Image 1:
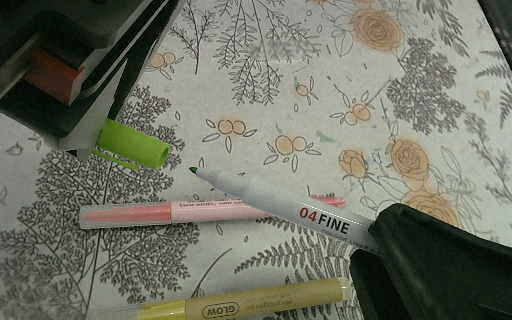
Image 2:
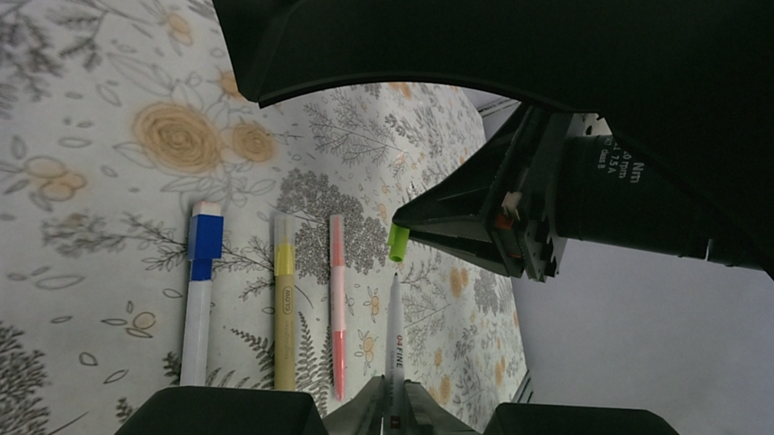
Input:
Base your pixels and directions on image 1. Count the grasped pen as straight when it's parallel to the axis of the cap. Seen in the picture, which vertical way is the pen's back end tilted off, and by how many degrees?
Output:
Up, 2°
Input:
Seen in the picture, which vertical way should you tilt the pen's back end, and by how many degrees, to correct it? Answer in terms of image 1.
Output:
Down, 2°
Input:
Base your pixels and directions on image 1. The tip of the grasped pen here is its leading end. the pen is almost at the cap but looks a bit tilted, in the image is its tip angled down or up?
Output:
its tip is angled down.
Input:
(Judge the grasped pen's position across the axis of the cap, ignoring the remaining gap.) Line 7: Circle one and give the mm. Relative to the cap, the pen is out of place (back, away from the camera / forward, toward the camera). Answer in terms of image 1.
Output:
Forward, toward the camera, 3.4 mm
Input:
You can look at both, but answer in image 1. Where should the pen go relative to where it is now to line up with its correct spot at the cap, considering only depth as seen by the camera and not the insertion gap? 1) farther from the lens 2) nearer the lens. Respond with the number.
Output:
1
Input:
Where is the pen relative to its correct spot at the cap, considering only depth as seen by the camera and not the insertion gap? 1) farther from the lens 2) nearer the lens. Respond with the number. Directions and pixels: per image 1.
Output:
2
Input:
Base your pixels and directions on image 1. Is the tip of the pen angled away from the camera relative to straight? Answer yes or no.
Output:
yes
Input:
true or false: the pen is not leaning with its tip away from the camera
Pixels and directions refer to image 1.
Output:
false
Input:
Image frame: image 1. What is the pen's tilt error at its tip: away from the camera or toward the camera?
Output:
The tip is off by 13° away from the camera.
